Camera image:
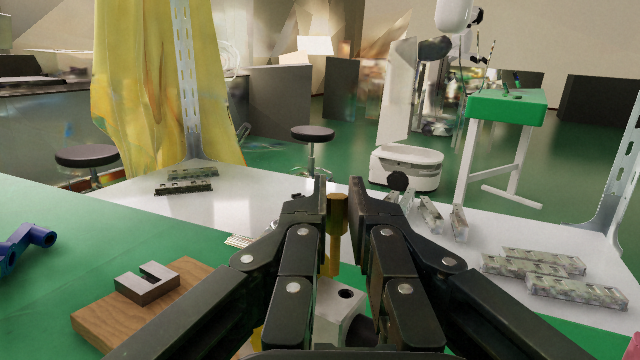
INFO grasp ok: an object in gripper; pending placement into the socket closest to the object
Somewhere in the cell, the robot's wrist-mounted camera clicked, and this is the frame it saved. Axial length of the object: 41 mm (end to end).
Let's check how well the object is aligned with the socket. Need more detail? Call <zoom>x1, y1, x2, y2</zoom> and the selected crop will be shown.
<zoom>270, 200, 370, 300</zoom>
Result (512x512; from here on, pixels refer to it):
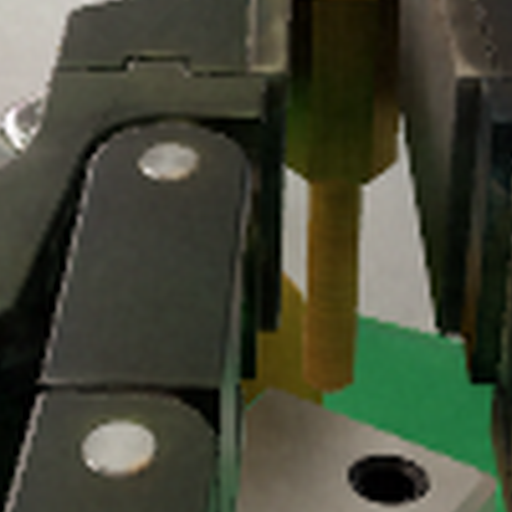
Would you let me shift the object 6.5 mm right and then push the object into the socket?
Not yet. Tilt the object's back end 4° to the near side, pivoting on its leading end. Then make that move, and slide it straight in.
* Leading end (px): [328, 383]
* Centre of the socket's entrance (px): [388, 479]
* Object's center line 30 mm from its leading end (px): [339, 91]
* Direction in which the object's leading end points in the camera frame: [-0.02, 0.96, 0.26]
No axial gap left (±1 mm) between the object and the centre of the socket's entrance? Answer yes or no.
No
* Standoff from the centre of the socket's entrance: 10.3 mm
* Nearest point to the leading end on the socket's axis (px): [395, 389]
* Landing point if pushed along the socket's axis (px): [322, 473]
